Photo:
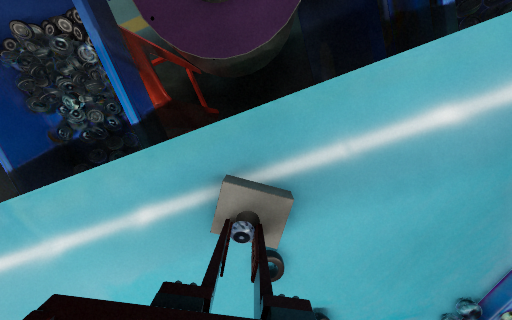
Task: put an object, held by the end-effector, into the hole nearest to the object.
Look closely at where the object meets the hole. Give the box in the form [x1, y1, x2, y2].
[190, 170, 290, 270]
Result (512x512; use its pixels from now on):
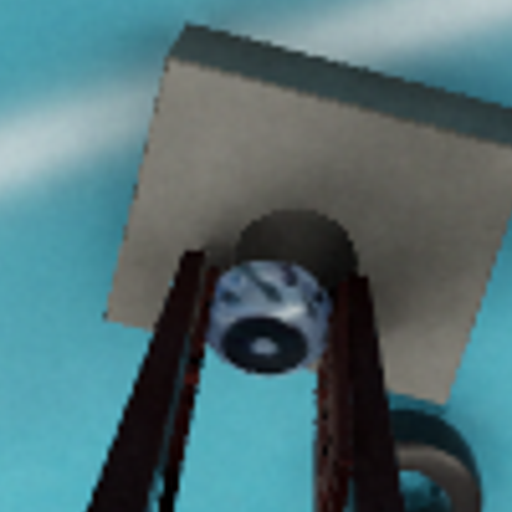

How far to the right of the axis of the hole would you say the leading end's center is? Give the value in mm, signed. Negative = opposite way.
-3.8

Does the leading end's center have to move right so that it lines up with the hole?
yes

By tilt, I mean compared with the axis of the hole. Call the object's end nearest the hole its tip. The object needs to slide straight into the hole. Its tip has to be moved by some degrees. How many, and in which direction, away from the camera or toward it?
16 degrees, away from the camera.

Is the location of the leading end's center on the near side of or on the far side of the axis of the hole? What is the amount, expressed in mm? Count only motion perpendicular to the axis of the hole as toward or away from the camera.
far side, 3.8 mm
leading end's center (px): (271, 292)
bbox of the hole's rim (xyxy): [234, 208, 357, 318]
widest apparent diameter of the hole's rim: 124 px
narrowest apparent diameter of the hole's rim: 111 px
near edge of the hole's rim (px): (303, 208)
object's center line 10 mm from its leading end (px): (265, 337)
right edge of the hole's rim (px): (357, 272)
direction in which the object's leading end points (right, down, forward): [0.04, -0.48, 0.87]
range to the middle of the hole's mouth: 18.5 cm
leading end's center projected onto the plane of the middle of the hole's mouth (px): (273, 279)
